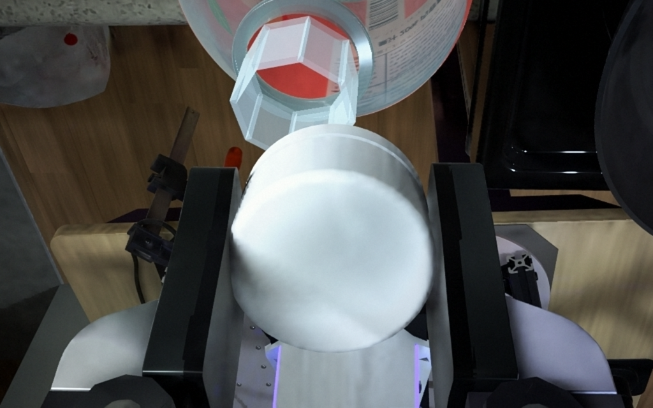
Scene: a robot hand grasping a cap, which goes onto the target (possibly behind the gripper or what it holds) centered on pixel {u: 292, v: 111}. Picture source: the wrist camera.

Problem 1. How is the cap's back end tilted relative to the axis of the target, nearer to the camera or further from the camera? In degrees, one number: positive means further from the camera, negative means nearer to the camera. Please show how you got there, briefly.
Leading end at (334, 210)
20 mm back along its center line: (328, 269)
If it were straight, that would be at (325, 301)
The difference has a component of 27.7 px nearer to the camera
At about 4.57 px/mm, that's 27.7 / 4.57 = 6.1 mm
Its back end leans asin(6.1 / 20) = 18° that way, so its leading end points further from the camera
So: -18

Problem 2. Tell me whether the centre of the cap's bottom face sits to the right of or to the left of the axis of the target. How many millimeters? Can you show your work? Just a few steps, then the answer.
Leading end at (334, 210), target at (292, 111)
Gap along the axis ≈ 28.9 mm
Pushed straight on, it lands at (343, 115)
Its miss has a component of 50.1 px to the right
Scale that way ≈ 4.91 px/mm
Offset = 50.1 / 4.91 = 10.2 mm
So: 10.2 mm right

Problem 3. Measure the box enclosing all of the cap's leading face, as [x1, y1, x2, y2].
[243, 123, 425, 288]

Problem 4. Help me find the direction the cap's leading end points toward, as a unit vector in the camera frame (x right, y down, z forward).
[0.05, -0.41, 0.91]

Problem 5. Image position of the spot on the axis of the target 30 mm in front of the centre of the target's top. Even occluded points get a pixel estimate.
(273, 210)

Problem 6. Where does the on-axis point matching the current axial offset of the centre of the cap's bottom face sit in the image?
(274, 205)

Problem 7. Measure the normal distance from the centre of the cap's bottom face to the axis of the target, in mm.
10.3
